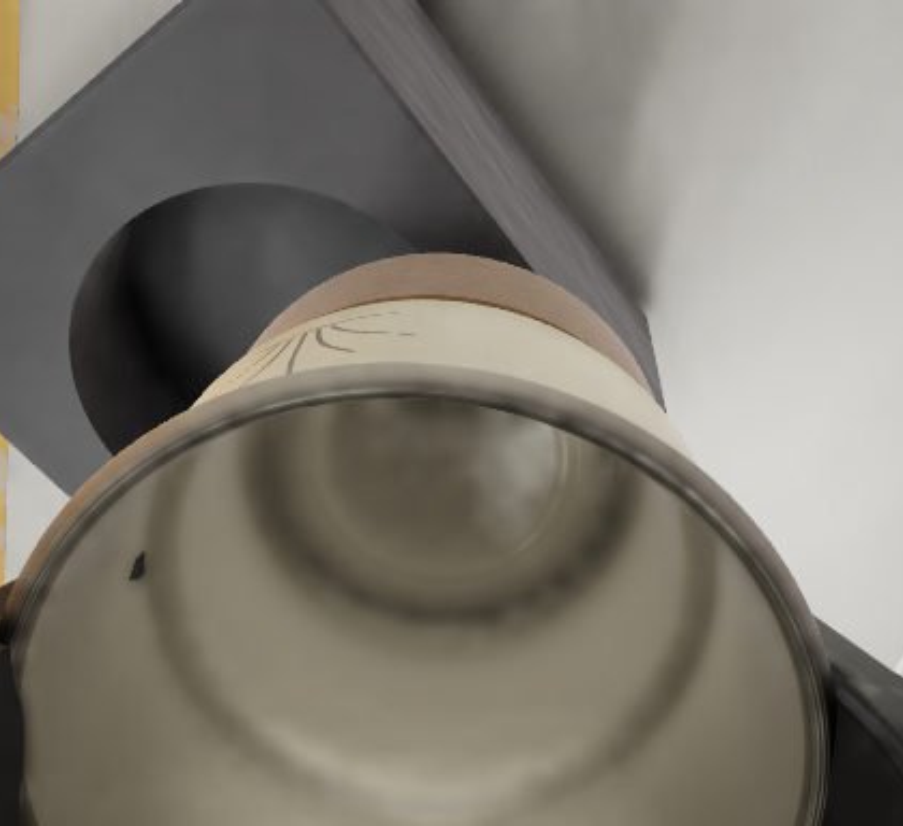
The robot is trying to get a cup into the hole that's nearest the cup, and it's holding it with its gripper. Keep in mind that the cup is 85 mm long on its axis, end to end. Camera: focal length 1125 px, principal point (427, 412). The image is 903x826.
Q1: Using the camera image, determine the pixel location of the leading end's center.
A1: (440, 456)

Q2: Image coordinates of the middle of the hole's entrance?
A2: (271, 378)

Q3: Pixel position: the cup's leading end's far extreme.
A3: (394, 620)

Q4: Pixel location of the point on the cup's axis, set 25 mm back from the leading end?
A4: (434, 518)

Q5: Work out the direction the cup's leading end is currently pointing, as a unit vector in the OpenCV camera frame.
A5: [0.05, -0.32, 0.95]

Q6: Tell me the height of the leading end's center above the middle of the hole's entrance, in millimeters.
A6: 17.2

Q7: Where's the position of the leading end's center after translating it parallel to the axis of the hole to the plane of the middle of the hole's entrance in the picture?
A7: (447, 401)

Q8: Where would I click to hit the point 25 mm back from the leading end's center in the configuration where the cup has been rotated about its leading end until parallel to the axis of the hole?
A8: (430, 553)

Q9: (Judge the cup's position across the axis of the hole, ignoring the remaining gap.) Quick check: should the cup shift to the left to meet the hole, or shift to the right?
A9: It should shift to the left.

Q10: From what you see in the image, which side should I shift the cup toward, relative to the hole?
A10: The left

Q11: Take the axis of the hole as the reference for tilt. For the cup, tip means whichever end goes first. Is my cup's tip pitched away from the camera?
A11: Yes.

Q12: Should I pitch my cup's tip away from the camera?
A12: No.
